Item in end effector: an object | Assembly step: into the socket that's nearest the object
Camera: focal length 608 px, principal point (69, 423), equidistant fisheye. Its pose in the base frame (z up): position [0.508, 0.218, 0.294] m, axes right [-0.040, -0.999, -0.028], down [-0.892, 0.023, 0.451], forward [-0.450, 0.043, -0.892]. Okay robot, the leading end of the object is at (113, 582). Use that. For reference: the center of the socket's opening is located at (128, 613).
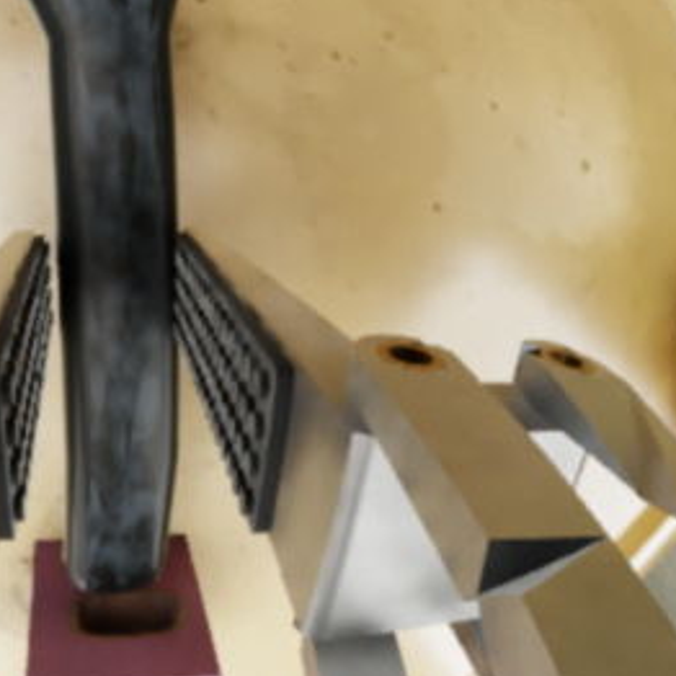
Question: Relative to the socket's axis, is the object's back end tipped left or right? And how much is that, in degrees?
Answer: 0°
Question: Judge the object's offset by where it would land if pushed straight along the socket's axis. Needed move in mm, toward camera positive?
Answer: 8.1 mm
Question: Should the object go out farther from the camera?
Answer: No
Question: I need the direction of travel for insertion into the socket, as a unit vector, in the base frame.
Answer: [-1.00, 0.00, 0.00]
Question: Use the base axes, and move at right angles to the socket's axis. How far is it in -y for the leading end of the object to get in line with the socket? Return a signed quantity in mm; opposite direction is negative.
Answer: +3.6
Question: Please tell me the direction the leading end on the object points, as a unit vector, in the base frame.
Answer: [-1.00, 0.00, -0.03]
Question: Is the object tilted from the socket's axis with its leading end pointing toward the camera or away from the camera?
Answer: Away
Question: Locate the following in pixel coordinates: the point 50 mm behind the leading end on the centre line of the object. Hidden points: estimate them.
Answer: (114, 415)
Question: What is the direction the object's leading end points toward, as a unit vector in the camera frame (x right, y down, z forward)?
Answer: [0.04, 0.88, 0.47]
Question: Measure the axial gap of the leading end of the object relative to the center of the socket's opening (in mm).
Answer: 3.4 mm
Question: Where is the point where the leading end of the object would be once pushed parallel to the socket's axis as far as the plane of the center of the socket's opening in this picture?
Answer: (113, 592)
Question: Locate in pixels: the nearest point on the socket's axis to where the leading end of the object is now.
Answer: (128, 603)
